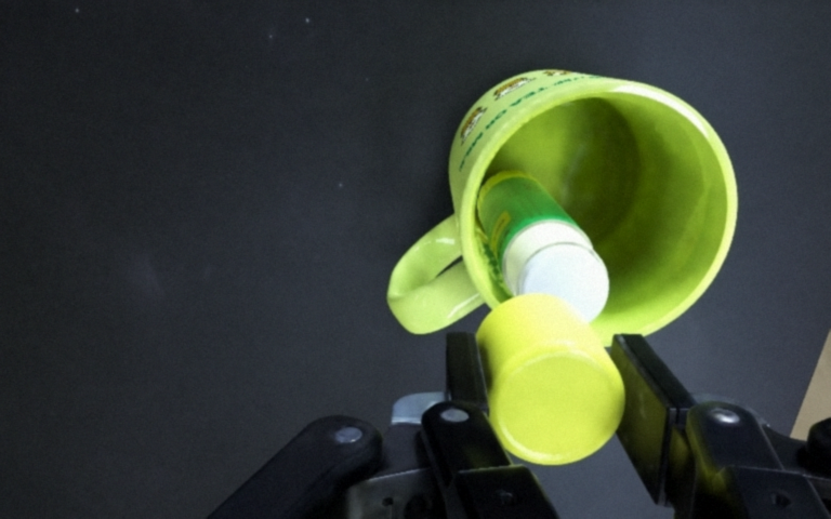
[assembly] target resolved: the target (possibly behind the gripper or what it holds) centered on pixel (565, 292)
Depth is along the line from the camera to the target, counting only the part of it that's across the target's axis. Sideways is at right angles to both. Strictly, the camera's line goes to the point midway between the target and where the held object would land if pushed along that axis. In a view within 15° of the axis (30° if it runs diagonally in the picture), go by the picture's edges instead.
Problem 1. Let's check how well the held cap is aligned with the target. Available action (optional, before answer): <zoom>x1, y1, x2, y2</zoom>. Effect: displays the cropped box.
<zoom>360, 170, 640, 450</zoom>
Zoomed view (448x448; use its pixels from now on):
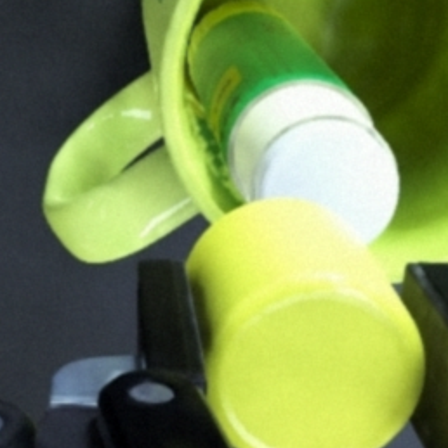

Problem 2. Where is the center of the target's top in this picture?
[329, 196]

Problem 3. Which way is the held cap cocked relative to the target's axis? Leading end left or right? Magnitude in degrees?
Left, 1°

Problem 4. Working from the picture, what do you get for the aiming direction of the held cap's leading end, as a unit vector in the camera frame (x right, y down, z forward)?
[-0.01, -0.29, 0.96]

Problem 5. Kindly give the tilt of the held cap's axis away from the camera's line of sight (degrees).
26°

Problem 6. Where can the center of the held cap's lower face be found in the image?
[277, 288]

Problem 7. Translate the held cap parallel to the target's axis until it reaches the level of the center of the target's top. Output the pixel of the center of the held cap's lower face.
[255, 232]

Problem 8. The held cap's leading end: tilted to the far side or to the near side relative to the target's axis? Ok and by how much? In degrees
Far side, 1°
